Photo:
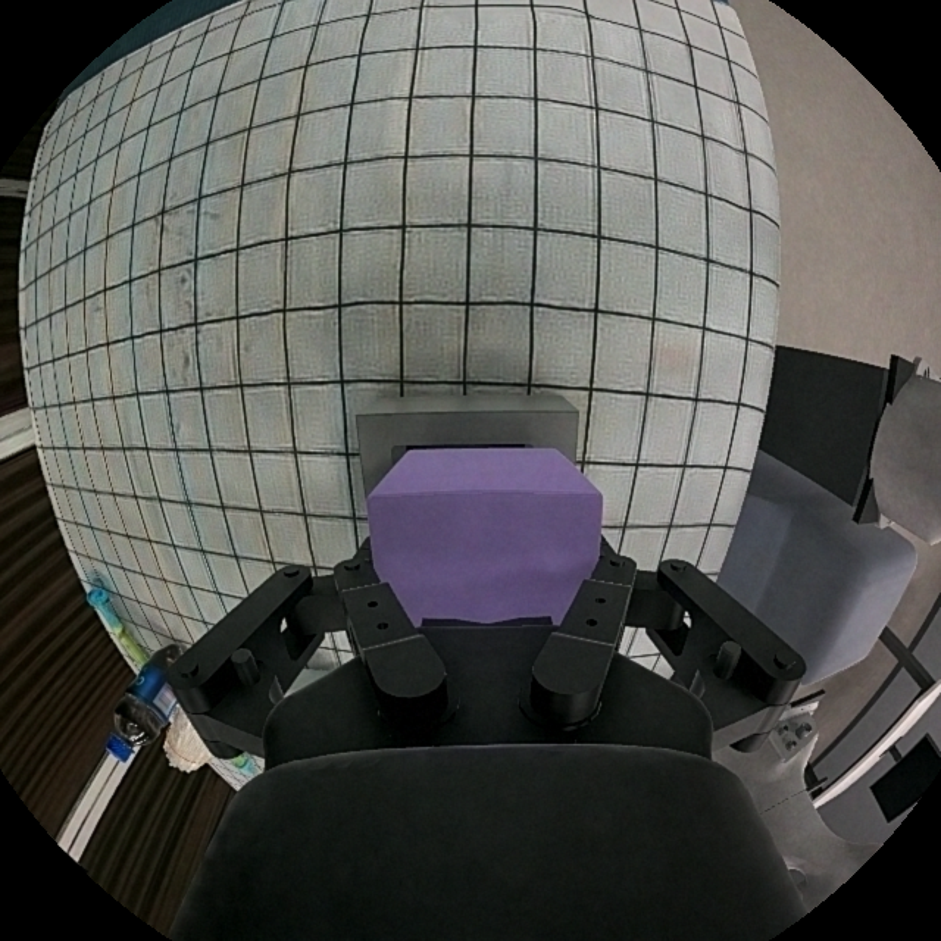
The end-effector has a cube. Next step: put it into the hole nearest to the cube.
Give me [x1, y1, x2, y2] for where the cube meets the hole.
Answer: [360, 350, 710, 700]
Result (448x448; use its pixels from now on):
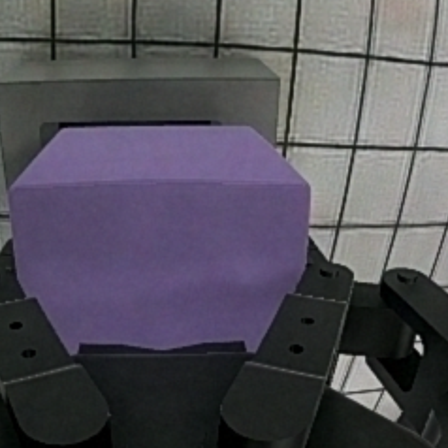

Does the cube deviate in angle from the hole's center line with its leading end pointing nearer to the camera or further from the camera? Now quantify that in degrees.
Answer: Further, 7°

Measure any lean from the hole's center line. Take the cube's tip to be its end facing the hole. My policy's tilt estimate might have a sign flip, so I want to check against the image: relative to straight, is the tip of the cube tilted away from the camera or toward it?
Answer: The tip is tilted away from the camera.

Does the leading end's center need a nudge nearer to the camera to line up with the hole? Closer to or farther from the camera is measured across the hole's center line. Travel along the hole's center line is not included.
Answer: No

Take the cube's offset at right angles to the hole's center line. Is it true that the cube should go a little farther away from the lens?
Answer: Yes

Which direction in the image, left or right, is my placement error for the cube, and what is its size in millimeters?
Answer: Right, 10.3 mm

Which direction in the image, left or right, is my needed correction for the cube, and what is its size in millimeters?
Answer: Left, 10.3 mm

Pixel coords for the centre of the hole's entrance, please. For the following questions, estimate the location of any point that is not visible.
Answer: (132, 203)

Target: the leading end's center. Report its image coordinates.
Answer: (158, 216)

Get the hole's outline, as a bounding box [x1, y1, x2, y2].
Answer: [38, 120, 223, 272]

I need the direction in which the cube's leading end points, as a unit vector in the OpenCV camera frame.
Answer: [0.02, -0.24, 0.97]

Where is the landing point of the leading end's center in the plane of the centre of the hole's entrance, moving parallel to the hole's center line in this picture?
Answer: (158, 195)
